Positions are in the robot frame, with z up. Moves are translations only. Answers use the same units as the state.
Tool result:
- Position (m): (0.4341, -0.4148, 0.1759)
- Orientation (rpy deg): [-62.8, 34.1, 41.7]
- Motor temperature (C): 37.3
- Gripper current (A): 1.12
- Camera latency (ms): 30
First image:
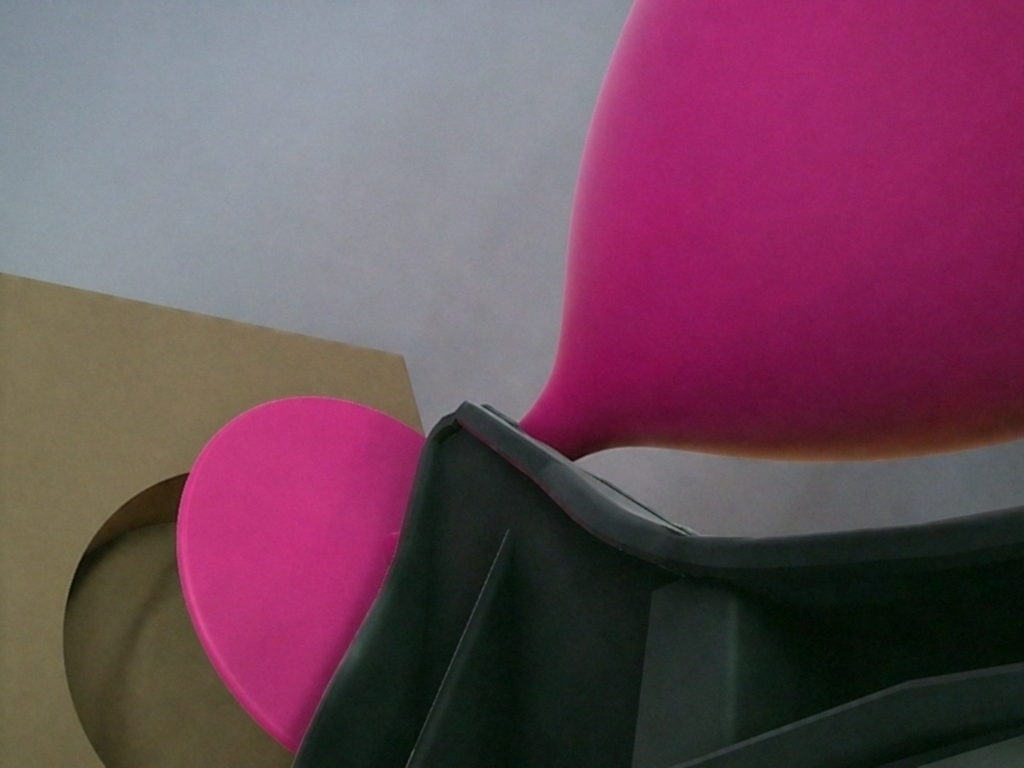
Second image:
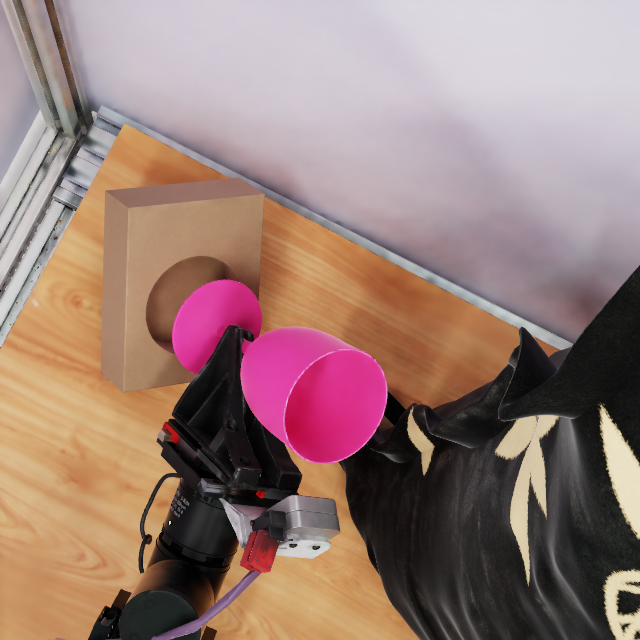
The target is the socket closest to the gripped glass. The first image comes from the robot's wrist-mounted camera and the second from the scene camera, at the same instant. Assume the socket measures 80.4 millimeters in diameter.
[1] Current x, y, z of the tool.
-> (0.4341, -0.4148, 0.1759)
